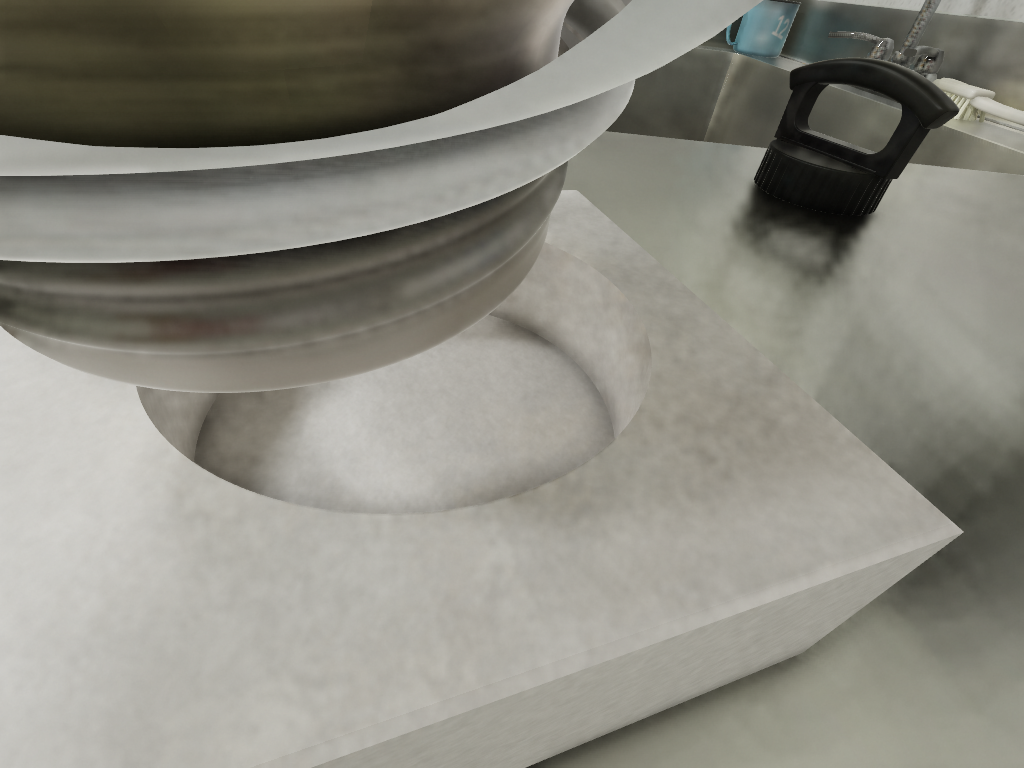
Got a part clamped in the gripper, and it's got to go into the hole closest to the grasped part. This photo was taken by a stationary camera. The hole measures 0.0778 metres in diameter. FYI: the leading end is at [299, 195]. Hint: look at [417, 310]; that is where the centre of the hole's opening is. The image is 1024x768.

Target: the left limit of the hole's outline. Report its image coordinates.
[144, 326]
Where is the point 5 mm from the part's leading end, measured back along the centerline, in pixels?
[286, 151]
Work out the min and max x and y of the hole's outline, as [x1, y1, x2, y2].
[134, 215, 651, 513]
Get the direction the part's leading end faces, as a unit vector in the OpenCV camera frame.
[-0.09, 0.62, 0.78]
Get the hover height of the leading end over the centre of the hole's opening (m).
0.022 m
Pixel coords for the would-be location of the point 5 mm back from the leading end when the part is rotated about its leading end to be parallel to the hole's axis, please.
[290, 148]
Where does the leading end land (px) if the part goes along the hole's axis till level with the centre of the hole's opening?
[328, 351]
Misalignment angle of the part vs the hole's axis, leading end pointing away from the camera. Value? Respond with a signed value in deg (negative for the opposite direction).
10
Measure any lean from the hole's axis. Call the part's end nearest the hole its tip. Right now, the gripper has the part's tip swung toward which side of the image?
Right
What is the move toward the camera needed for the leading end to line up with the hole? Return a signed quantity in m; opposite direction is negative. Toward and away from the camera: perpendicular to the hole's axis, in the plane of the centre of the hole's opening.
-0.009
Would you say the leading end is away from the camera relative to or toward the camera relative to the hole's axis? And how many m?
Toward, 0.009 m
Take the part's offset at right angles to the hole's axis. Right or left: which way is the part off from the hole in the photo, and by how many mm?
Left, 14 mm
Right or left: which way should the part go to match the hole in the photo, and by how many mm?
Right, 14 mm
